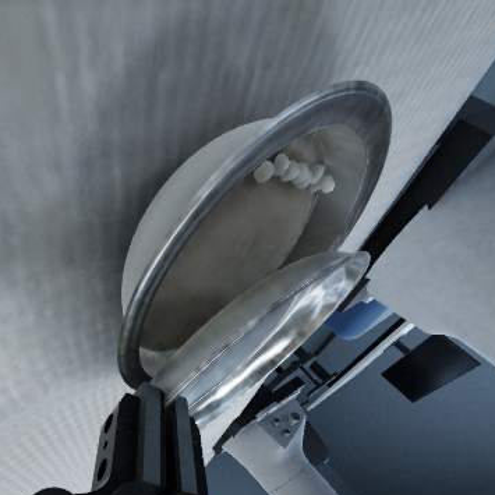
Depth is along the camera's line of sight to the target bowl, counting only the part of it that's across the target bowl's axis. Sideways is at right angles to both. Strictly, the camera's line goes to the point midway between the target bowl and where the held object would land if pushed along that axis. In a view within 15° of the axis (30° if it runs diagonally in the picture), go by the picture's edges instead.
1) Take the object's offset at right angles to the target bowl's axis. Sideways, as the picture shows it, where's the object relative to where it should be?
Too far left
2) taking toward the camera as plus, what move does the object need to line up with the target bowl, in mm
+13 mm
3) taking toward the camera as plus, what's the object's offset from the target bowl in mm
-13 mm
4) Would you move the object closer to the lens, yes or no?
Yes
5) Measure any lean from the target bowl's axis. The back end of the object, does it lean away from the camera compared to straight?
Yes
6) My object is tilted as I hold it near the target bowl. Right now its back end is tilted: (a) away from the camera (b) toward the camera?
a
